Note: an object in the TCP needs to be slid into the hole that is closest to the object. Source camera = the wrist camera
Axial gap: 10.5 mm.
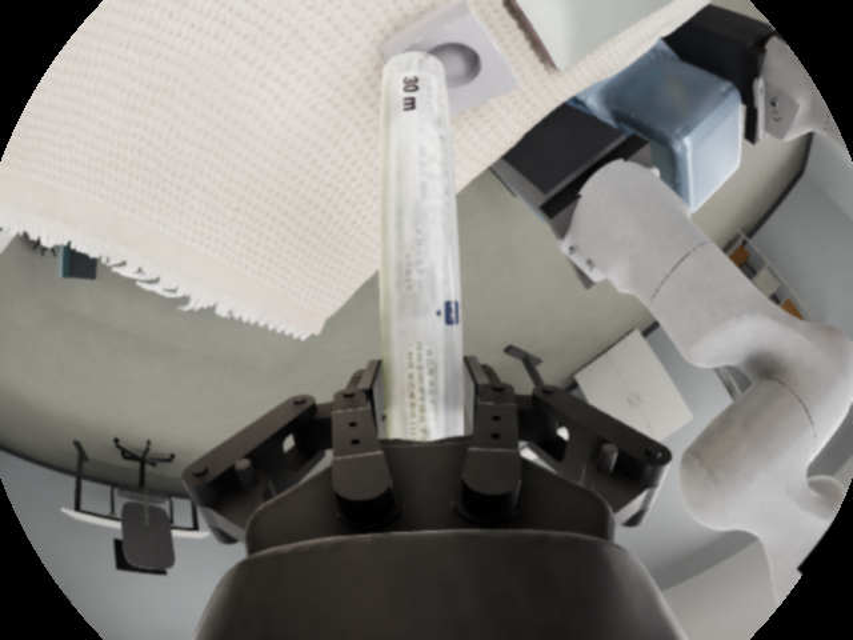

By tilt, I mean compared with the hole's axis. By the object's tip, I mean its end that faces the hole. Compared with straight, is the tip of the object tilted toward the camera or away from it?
The tip is tilted 11.8° toward the camera.

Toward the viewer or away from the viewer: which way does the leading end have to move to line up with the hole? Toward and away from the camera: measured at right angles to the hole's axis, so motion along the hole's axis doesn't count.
away

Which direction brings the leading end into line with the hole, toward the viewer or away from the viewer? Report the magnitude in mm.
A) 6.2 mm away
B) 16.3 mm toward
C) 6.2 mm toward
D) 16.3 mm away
A

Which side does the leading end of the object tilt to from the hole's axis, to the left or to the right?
right

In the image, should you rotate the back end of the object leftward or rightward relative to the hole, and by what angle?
Rightward, 2.3°
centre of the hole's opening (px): [451, 66]
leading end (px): [413, 71]
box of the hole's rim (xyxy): [421, 42, 481, 87]
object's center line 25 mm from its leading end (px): [414, 99]
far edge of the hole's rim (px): [453, 87]
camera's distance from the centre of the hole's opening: 22.2 cm
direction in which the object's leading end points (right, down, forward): [-0.03, -1.00, -0.02]
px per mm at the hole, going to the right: 1.6
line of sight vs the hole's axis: 33.3 deg
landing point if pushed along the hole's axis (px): [413, 62]
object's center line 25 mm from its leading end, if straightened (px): [414, 93]
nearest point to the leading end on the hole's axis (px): [453, 74]
